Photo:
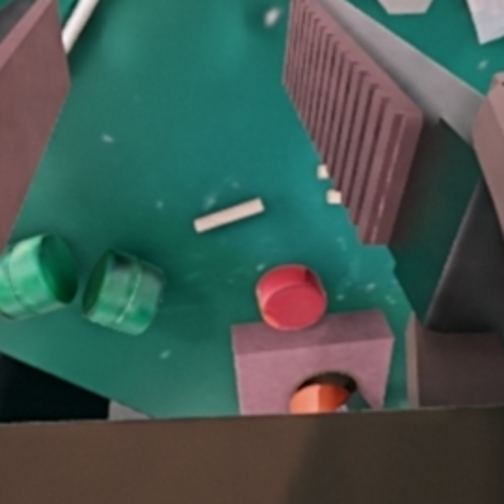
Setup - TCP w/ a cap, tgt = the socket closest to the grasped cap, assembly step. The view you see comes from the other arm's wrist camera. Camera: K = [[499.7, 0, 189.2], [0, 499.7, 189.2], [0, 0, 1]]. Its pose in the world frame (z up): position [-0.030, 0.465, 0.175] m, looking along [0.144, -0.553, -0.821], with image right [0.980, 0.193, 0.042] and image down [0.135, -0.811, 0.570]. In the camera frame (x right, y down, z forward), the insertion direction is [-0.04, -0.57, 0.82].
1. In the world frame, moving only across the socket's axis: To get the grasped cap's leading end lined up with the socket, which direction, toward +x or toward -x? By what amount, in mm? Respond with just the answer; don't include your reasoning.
+x, 3.1 mm
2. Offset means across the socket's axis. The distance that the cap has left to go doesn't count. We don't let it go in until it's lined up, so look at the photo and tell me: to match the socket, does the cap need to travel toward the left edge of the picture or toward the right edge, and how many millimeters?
Toward the right edge, 4.6 mm
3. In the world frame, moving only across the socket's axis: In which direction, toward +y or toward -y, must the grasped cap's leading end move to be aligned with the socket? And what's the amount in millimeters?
+y, 3.7 mm
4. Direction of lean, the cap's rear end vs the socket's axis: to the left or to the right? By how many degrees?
Left, 2°
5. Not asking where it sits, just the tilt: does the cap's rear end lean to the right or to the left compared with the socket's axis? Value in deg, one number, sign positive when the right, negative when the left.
-2
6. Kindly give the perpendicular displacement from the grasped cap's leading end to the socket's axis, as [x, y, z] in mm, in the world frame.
[3.1, 3.7, 0.0]
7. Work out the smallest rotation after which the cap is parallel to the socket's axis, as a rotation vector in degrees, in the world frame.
[-3, 1, 0]
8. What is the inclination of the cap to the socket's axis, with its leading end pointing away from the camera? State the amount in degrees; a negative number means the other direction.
-2
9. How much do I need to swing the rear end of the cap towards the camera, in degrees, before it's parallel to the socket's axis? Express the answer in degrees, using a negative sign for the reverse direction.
+2
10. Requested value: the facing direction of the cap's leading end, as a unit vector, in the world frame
[0.02, 0.05, -1.00]
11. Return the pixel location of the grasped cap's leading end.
(320, 400)
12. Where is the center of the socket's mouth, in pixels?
(326, 391)
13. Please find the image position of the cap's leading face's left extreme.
(290, 405)
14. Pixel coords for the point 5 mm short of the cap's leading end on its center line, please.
(322, 409)
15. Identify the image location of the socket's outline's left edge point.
(295, 398)
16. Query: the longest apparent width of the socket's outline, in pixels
63 px
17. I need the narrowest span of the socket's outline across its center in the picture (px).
36 px
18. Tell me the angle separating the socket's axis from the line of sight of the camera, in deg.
59°
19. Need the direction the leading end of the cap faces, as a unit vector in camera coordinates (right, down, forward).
[-0.02, -0.61, 0.79]
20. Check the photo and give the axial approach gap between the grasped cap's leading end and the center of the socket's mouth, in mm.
2.9 mm
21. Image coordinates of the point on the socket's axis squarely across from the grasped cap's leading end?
(328, 396)
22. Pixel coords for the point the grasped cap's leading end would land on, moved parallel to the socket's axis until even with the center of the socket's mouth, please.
(318, 395)
